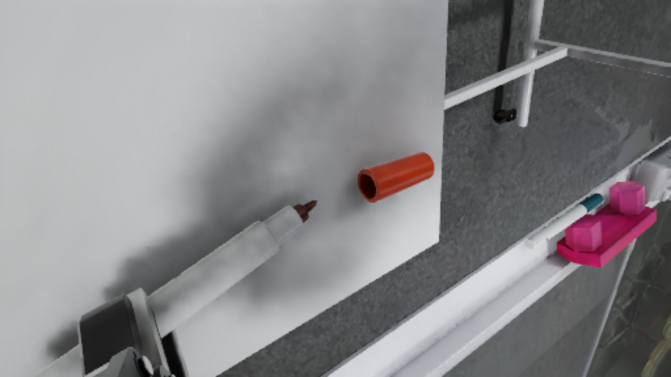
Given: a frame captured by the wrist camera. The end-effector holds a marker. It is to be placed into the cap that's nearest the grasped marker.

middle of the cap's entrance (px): (367, 186)
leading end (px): (317, 200)
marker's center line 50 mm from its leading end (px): (218, 271)
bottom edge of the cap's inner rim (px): (372, 198)
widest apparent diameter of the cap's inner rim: 26 px
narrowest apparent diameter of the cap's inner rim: 14 px
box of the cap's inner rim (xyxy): [359, 173, 375, 198]
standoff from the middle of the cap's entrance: 0.0266 m
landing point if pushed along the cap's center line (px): (366, 182)
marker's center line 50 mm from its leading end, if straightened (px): (204, 241)
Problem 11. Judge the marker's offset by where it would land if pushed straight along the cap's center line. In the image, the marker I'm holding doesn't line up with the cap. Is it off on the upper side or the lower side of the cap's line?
upper
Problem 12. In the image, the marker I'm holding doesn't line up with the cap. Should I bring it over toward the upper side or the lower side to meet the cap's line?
lower
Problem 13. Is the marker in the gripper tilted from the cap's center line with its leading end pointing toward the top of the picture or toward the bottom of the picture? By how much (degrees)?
up, 15 deg
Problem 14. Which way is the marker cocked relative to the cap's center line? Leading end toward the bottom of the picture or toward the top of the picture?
up
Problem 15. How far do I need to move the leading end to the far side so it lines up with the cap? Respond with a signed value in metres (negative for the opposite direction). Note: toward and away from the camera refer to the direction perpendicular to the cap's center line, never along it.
0.0005
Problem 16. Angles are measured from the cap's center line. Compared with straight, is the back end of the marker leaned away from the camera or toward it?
Away from the camera
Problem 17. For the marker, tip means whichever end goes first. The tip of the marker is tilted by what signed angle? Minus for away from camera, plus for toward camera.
+5°
